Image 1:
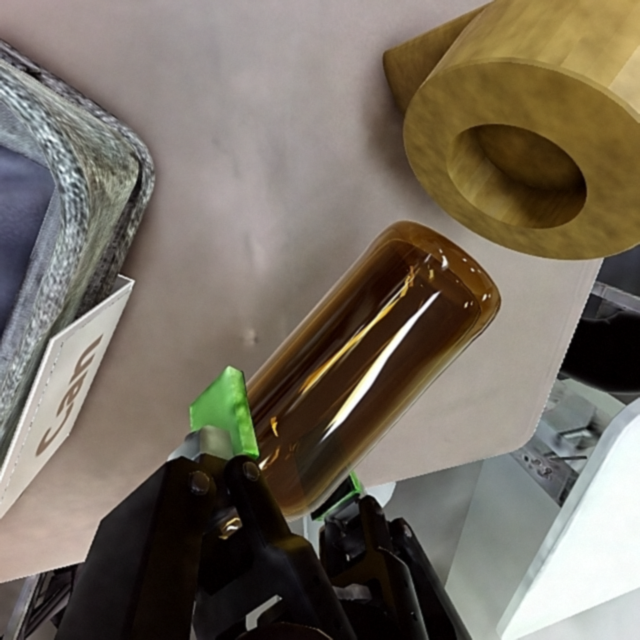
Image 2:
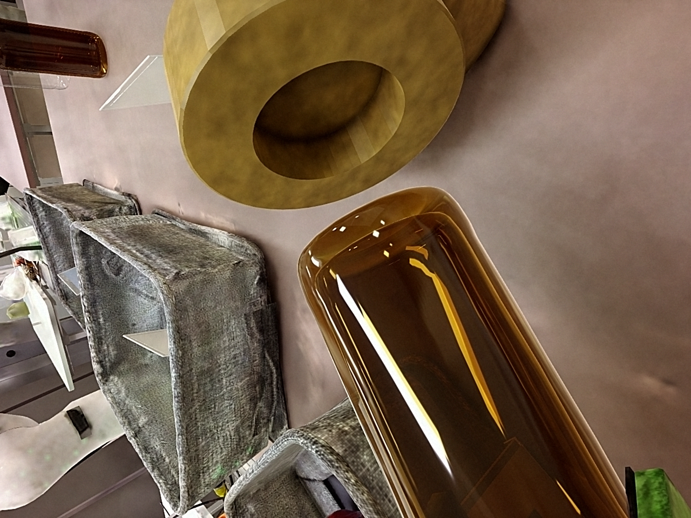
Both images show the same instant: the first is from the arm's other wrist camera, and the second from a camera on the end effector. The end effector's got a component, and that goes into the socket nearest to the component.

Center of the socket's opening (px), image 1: (508, 182)
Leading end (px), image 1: (448, 261)
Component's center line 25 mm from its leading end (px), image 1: (403, 310)
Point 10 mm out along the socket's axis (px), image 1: (493, 202)
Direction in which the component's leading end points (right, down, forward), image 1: [0.67, -0.74, -0.07]
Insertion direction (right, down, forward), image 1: [0.60, -0.80, 0.04]
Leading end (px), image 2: (369, 228)
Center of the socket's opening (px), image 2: (331, 130)
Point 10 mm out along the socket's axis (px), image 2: (340, 152)
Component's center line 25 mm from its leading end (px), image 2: (405, 301)
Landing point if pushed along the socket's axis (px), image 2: (329, 132)
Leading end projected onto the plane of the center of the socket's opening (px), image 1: (507, 180)
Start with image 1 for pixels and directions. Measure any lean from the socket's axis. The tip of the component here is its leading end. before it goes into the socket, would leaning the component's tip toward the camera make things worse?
yes
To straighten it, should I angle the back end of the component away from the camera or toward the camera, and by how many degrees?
Toward the camera, 5 degrees
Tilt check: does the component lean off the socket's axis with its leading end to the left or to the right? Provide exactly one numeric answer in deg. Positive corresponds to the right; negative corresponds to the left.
6
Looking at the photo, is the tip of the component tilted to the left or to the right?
To the right.
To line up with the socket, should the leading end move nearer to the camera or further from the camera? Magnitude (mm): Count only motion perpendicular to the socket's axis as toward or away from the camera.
0.7 mm further
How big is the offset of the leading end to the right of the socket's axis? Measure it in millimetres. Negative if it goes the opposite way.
-0.4
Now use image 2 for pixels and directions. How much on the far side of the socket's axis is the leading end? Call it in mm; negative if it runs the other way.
0.4
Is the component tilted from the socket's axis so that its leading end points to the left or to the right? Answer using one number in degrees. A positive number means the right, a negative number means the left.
-4
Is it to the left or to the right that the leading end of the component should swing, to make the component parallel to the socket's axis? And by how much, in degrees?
4° right
